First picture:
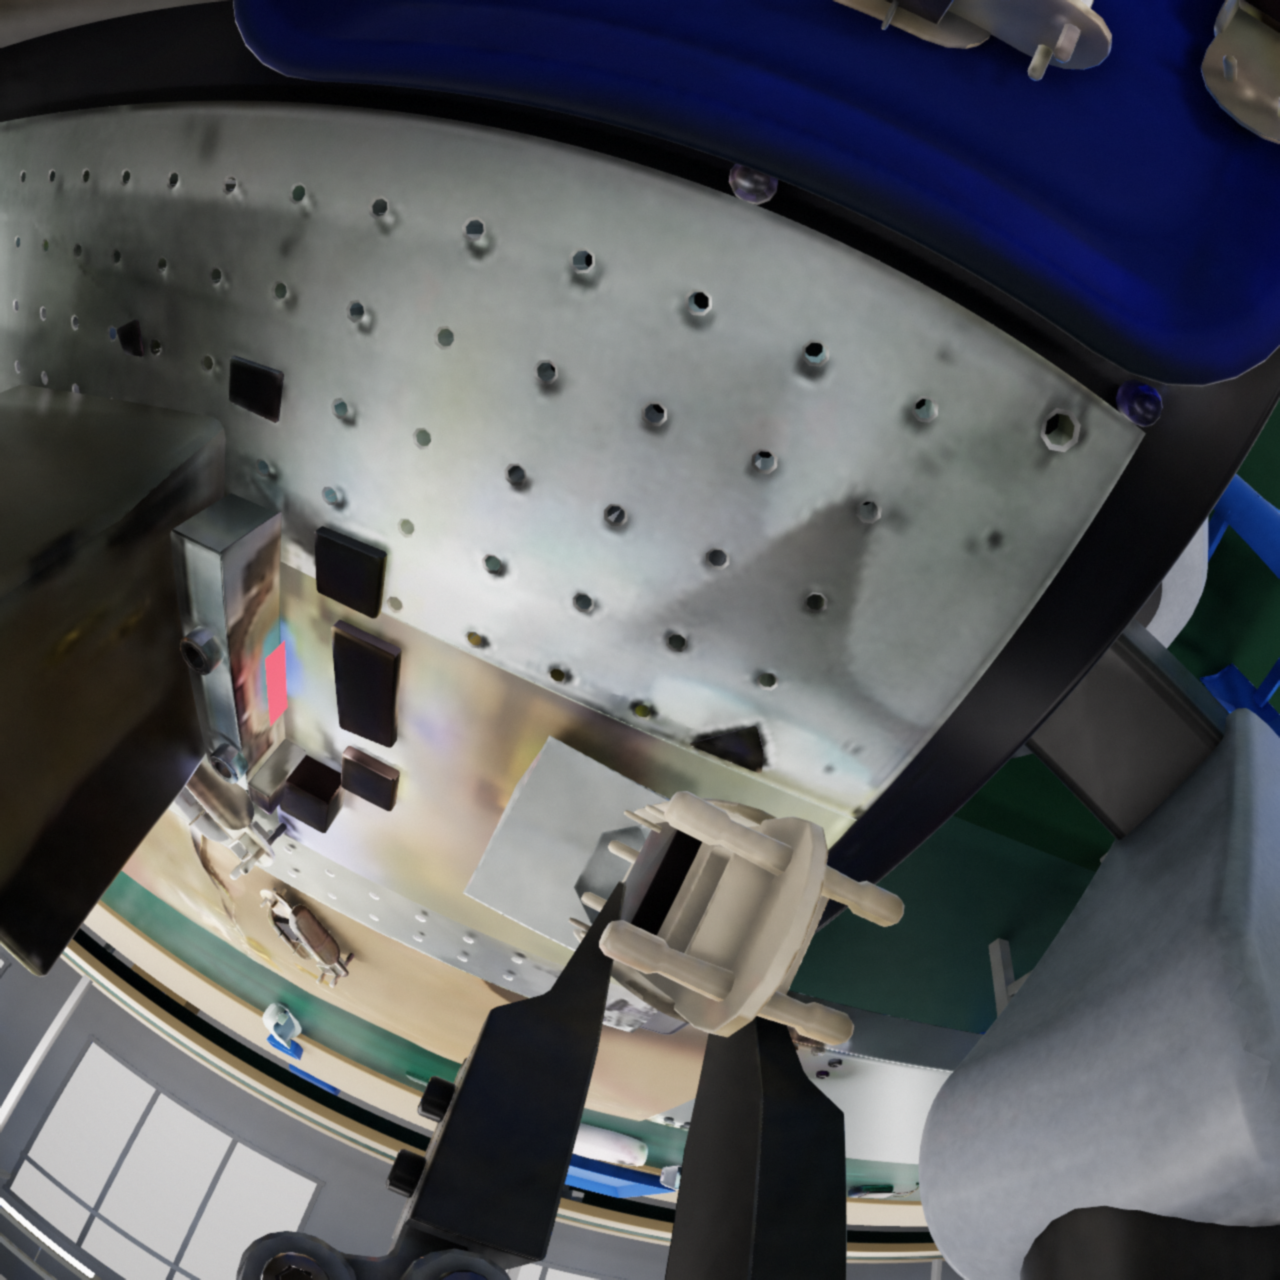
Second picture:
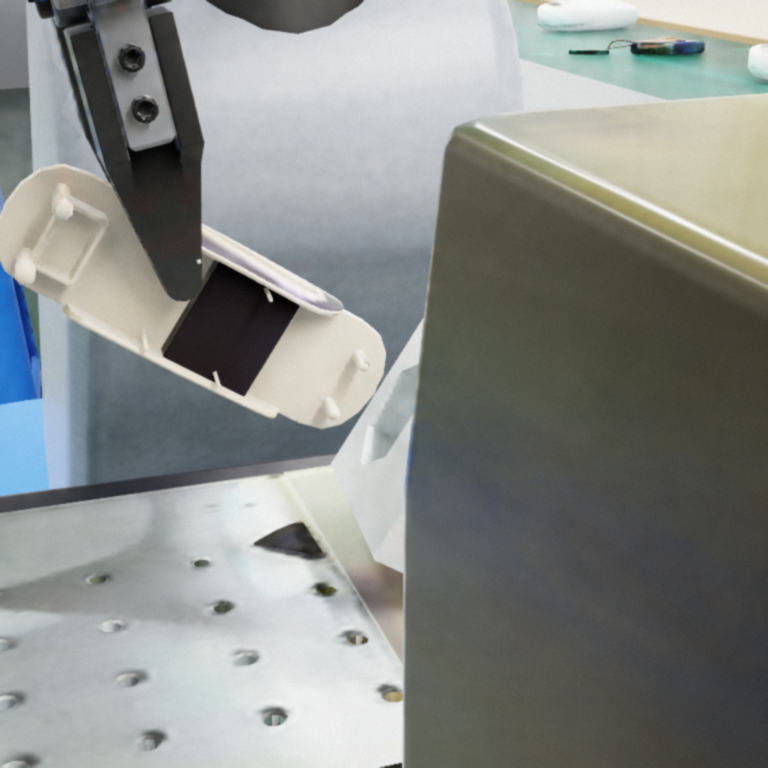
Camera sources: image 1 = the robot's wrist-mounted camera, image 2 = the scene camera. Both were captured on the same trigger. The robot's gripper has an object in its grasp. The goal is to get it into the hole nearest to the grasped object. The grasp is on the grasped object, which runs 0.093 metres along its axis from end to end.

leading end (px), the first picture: (624, 885)
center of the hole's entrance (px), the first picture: (621, 876)
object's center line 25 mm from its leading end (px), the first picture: (647, 893)
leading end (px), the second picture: (372, 393)
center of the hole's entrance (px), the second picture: (393, 413)
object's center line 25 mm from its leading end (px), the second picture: (282, 346)
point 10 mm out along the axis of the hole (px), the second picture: (358, 395)
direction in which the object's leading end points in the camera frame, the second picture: [0.82, 0.43, 0.38]
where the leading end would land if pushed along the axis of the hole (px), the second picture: (397, 405)
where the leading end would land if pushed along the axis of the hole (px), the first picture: (619, 883)

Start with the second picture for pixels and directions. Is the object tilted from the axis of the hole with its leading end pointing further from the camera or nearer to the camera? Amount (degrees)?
0 degrees

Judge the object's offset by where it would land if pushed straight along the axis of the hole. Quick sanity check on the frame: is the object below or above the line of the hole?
Above

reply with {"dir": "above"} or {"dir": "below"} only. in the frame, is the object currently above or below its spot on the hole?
{"dir": "above"}

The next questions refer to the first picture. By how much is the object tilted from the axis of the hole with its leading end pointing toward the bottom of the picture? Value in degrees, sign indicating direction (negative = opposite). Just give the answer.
0
